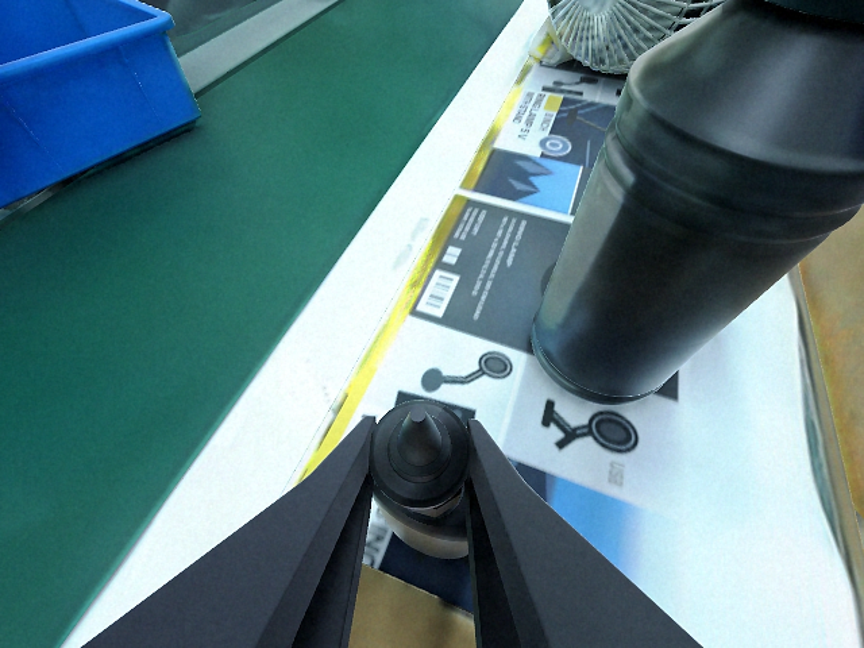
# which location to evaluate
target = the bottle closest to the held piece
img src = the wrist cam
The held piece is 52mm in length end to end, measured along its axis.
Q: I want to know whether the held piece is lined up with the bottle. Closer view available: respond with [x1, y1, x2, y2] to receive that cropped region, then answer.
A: [330, 260, 580, 510]
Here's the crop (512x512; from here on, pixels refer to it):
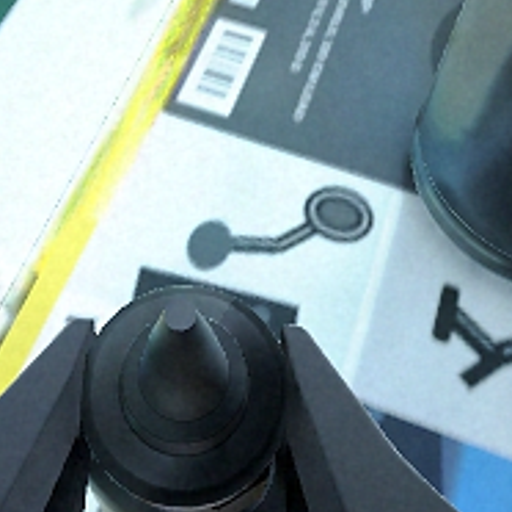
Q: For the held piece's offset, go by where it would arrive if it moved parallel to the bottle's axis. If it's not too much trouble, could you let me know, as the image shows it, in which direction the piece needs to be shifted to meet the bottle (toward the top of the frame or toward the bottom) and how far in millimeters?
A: Toward the bottom of the frame, 1.9 mm
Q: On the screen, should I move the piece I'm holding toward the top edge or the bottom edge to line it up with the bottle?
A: bottom
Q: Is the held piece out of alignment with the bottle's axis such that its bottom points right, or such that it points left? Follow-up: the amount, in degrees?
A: 0°
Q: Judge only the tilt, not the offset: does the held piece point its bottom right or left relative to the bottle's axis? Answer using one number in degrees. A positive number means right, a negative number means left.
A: 0
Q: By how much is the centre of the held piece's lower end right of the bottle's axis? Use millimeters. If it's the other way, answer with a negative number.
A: -2.9
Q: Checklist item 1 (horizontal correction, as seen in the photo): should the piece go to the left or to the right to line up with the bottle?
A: Right
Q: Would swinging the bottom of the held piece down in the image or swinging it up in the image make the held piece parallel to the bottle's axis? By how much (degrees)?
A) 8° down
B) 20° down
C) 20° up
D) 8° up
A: A
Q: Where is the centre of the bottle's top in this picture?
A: [207, 429]
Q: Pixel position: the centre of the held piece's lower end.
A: [186, 406]
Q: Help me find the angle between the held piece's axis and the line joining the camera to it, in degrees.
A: 8
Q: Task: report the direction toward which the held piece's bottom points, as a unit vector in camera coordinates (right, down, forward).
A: [-0.02, 0.45, 0.89]
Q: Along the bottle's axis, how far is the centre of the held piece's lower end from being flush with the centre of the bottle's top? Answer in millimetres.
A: Unclear when looking along the axis: roughly 0 to 8 mm. A look from the side would settle it.
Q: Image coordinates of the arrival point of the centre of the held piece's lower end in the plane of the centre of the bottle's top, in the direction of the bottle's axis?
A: [186, 416]
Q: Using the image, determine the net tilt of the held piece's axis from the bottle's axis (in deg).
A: 8
